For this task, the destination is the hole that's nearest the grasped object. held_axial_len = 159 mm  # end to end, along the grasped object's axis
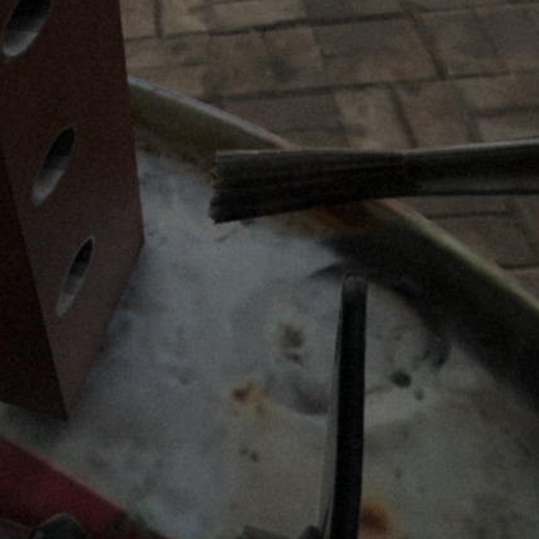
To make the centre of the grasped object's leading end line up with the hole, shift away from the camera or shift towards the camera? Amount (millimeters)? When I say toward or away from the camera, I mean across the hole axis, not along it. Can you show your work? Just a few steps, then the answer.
Leading end at x=210, y=186, hole at x=55, y=162
Gap along the axis ≈ 30.2 mm
Pushed straight in, it lands at x=49, y=157
Its miss has a component of 6.5 px towards the camera
Scale that way ≈ 2.11 px/mm
Offset = 6.5 / 2.11 = 3.1 mm
=> away, 3.1 mm

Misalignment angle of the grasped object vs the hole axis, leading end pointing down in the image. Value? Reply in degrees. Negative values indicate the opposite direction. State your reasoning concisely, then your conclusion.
Leading end at x=210, y=186
30 mm back along its center line: x=400, y=178
If it were straight, that would be at x=399, y=219
The difference has a component of 40.4 px up in the image
At about 6.5 px/mm, that's 40.4 / 6.5 = 6.2 mm
Its rear end leans asin(6.2 / 30) = 12° that way, so its leading end points down in the image
=> 12

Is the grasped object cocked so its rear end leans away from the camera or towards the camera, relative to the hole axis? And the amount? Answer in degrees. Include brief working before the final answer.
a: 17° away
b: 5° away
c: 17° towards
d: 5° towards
If it were straight, the grasped object would be seen about 79° from end-on
It's seen about 74° from end-on
Its rear end leans 79 - 74 = 5° towards the camera, so its leading end points away from the camera
=> d
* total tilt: 13°
